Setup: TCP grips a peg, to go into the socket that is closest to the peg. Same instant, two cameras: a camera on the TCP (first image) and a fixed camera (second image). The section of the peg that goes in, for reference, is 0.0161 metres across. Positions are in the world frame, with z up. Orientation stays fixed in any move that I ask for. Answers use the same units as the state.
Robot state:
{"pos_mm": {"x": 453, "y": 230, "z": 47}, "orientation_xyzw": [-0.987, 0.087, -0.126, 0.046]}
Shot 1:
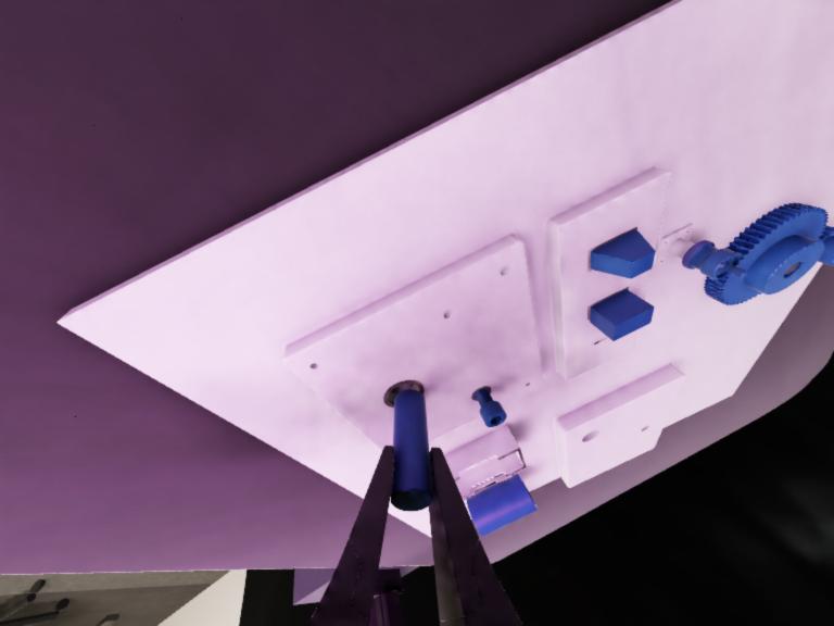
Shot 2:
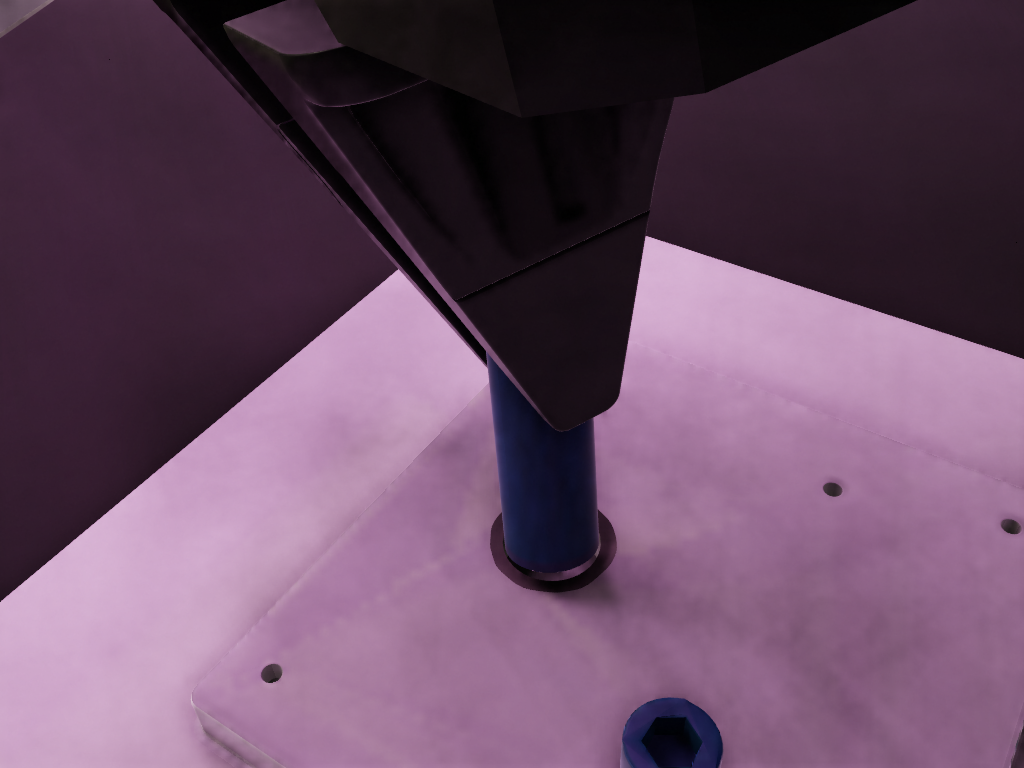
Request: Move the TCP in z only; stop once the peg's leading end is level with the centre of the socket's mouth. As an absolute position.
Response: {"x": 453, "y": 230, "z": 44}
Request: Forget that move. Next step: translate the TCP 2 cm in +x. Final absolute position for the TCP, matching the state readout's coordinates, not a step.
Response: {"x": 473, "y": 230, "z": 47}
